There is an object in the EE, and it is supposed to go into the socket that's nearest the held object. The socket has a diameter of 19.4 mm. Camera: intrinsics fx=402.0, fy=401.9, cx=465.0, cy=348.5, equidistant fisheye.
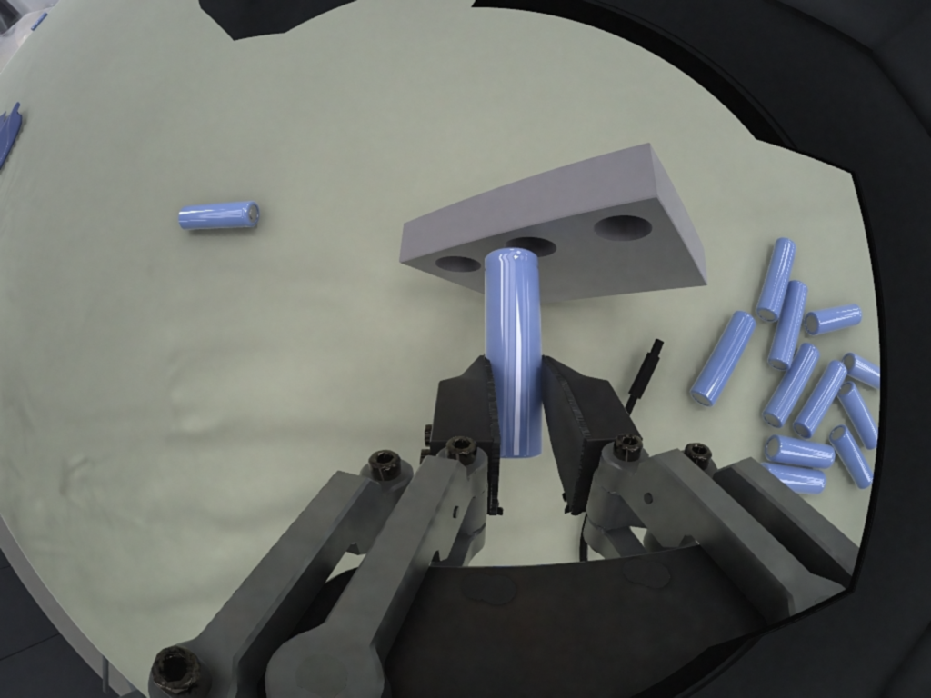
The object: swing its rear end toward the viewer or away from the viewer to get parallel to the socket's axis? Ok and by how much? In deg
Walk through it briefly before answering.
If it were straight, the object would be seen about 69° from end-on
It's seen about 68° from end-on
Its rear end leans 69 - 68 = 1° toward the viewer, so its leading end points away from the viewer
Final answer: away, 1°

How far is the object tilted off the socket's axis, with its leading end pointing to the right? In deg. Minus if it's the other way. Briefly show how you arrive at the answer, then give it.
Leading end at (511, 256)
50 mm back along its center line: (513, 408)
If it were straight, that would be at (503, 407)
The difference has a component of 10.3 px to the right
At about 3.18 px/mm, that's 10.3 / 3.18 = 3.2 mm
Its rear end leans asin(3.2 / 50) = 4° that way, so its leading end points to the left
Final answer: -4

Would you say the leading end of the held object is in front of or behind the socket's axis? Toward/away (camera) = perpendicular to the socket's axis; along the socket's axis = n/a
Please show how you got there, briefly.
Leading end at (511, 256), socket at (530, 247)
Gap along the axis ≈ 7.9 mm
Pushed straight in, it lands at (512, 235)
Its miss has a component of 11.3 px toward the viewer
Scale that way ≈ 1.11 px/mm
Offset = 11.3 / 1.11 = 10.2 mm
Final answer: in front
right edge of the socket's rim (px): (556, 249)
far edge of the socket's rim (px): (529, 257)
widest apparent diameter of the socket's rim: 53 px
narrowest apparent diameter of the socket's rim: 20 px
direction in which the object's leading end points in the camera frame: [0.01, -0.99, 0.15]
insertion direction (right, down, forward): [0.07, -0.99, 0.14]
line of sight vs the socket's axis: 67°
